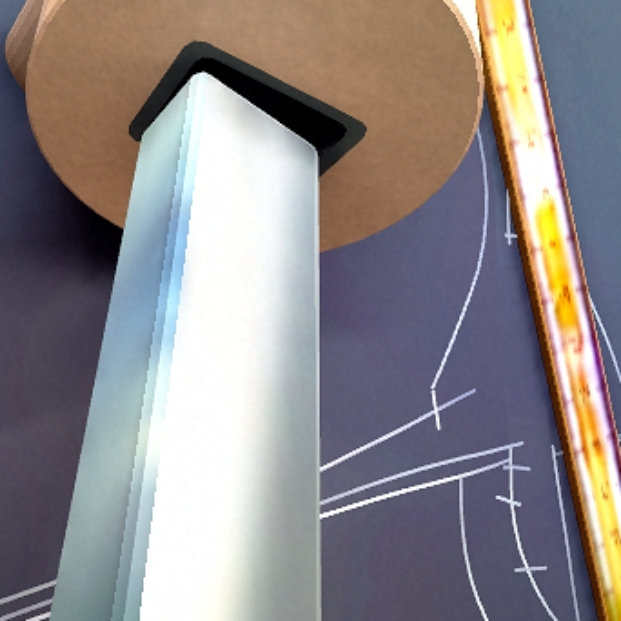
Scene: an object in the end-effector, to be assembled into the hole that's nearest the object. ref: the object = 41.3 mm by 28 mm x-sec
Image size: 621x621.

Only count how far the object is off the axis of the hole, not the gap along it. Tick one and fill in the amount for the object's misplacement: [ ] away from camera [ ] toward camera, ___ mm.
Toward camera, 2.2 mm
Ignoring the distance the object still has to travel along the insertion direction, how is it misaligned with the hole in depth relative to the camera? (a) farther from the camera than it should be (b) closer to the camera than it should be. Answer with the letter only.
b
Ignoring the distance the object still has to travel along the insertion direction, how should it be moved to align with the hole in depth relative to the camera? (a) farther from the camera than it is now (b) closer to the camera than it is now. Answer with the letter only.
a
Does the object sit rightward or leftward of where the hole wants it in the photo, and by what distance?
Leftward, 3.9 mm
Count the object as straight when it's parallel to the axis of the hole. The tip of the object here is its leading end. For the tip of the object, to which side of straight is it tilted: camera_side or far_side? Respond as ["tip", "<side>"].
["tip", "far_side"]
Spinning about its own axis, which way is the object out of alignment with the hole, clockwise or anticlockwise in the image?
It's out clockwise.
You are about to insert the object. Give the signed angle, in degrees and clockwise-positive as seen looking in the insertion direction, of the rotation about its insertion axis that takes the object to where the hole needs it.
-6°
